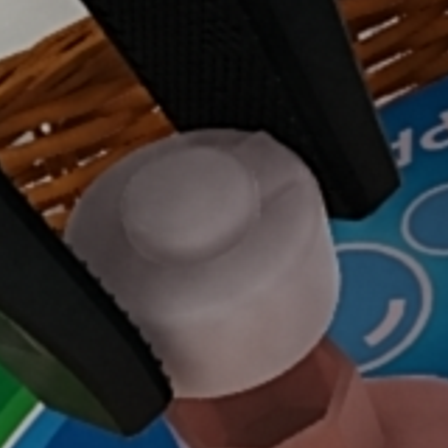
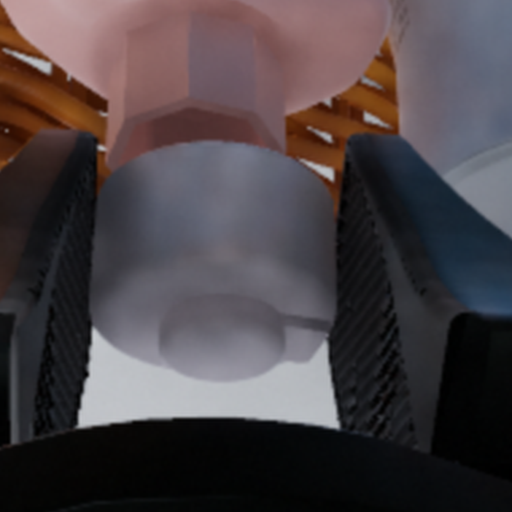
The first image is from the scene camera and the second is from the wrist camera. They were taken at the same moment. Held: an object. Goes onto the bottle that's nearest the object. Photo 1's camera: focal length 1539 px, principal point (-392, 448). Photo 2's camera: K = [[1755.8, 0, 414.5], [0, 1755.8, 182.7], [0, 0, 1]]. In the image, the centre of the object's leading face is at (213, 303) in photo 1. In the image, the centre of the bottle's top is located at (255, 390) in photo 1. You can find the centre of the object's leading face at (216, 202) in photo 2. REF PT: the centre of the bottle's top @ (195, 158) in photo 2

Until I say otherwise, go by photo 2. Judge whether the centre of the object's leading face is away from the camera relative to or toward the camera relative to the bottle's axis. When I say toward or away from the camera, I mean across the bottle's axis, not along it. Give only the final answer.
toward
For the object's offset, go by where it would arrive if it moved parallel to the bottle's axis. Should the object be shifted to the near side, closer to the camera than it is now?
No
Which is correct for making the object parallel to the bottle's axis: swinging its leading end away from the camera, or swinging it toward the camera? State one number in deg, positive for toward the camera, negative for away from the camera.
-8
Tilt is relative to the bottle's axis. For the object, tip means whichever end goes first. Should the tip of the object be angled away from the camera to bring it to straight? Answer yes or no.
yes
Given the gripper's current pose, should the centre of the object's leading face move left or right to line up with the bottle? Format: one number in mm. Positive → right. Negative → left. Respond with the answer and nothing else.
-2
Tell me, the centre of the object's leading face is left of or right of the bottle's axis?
right
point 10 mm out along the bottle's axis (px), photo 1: (229, 332)
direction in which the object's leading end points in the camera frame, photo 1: [0.48, 0.51, 0.71]
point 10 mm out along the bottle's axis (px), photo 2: (195, 227)
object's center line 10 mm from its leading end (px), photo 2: (214, 284)
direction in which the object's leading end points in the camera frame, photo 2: [-0.04, -0.84, 0.54]
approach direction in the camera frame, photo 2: [-0.08, -0.76, 0.65]
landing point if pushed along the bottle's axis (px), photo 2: (215, 132)
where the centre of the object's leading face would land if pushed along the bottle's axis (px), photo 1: (239, 361)
